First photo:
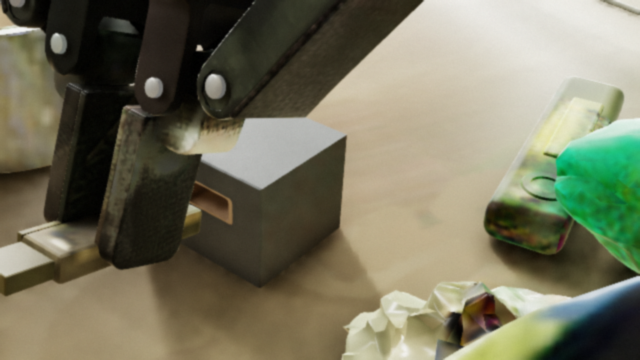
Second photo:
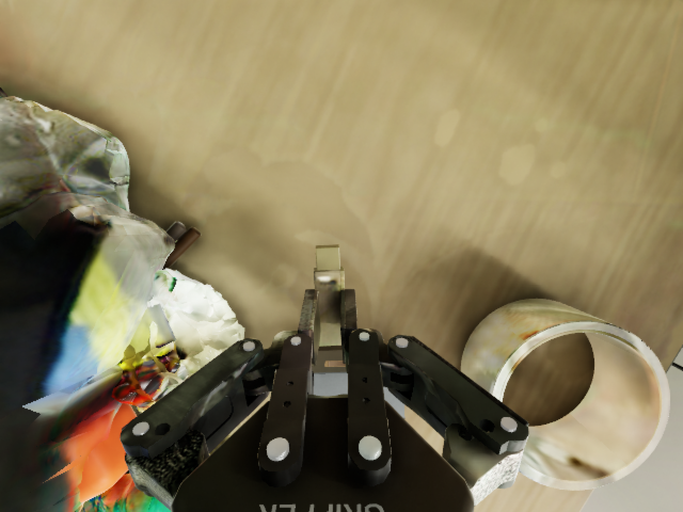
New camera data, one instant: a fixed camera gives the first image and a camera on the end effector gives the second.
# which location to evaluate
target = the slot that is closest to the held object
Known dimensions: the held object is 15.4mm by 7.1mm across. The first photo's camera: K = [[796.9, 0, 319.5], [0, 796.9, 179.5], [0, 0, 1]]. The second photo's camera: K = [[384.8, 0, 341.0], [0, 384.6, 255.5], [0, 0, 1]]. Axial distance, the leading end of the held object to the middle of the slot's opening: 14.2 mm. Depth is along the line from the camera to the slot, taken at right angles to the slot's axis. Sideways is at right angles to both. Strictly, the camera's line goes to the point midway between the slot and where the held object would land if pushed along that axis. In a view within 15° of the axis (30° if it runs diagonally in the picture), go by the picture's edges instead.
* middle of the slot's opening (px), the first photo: [207, 199]
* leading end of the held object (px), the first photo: [181, 210]
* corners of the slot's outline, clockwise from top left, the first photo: [186, 178], [228, 199], [228, 221], [187, 200]
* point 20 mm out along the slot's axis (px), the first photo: [154, 232]
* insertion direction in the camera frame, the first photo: [0.60, -0.41, 0.68]
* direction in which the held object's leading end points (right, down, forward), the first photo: [0.58, -0.21, 0.79]
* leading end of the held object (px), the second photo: [332, 343]
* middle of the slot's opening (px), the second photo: [341, 363]
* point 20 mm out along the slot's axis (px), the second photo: [340, 329]
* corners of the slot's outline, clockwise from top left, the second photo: [327, 361], [355, 360], [355, 365], [326, 366]
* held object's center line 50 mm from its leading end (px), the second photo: [328, 257]
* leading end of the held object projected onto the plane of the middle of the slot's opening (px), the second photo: [333, 367]
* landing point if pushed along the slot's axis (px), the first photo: [218, 188]

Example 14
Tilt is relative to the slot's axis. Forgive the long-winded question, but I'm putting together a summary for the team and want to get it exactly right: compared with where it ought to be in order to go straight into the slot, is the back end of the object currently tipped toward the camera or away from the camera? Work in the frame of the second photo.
Toward

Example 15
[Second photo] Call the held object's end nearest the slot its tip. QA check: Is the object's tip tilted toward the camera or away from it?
The tip is tilted 13.3° away from the camera.

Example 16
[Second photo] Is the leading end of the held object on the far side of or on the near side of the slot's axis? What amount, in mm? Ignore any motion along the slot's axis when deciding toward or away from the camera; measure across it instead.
near side, 6 mm

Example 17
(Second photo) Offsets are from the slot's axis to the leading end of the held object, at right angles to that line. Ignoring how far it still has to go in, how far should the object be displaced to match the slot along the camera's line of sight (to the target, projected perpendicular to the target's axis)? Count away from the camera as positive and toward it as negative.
+6 mm

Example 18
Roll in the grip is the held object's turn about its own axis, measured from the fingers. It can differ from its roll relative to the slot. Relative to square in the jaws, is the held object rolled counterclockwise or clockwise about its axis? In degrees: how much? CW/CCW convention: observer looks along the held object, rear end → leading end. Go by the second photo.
counterclockwise, 2.6°

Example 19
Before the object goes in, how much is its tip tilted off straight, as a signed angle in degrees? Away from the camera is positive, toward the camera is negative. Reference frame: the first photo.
+9.1°

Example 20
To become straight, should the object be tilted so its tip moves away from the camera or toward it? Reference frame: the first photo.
It should be tilted so its tip moves toward the camera.
